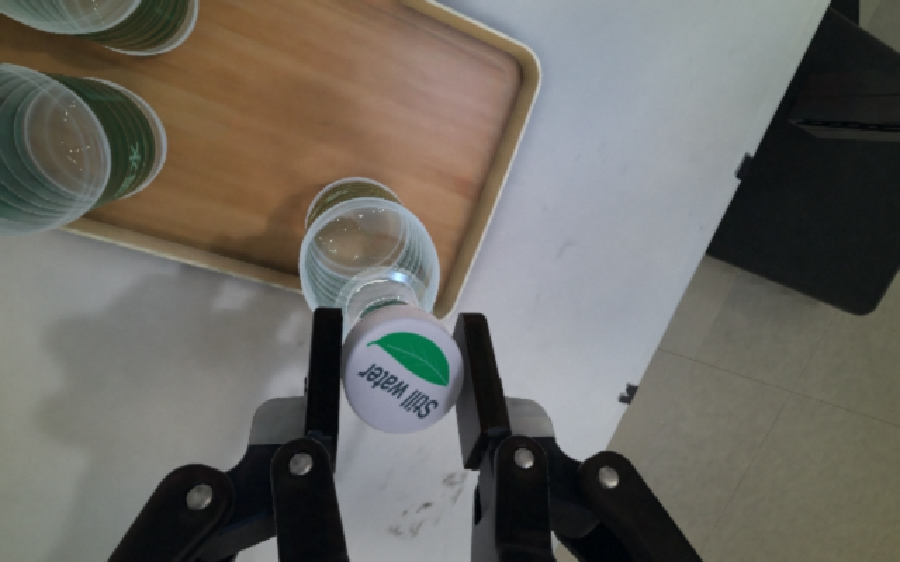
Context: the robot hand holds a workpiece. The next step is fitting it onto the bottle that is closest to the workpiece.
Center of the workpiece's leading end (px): (398, 360)
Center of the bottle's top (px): (389, 331)
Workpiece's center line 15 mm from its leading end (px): (405, 376)
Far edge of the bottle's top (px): (399, 365)
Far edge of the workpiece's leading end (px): (414, 412)
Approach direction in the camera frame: [-0.22, -0.29, 0.93]
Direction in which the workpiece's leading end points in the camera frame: [-0.22, -0.13, 0.97]
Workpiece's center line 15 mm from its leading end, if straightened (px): (405, 385)
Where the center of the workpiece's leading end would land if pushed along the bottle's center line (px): (389, 331)

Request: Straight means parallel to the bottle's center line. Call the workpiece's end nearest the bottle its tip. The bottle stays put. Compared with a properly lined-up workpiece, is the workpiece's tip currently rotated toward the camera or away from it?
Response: The tip is rotated 9° away from the camera.
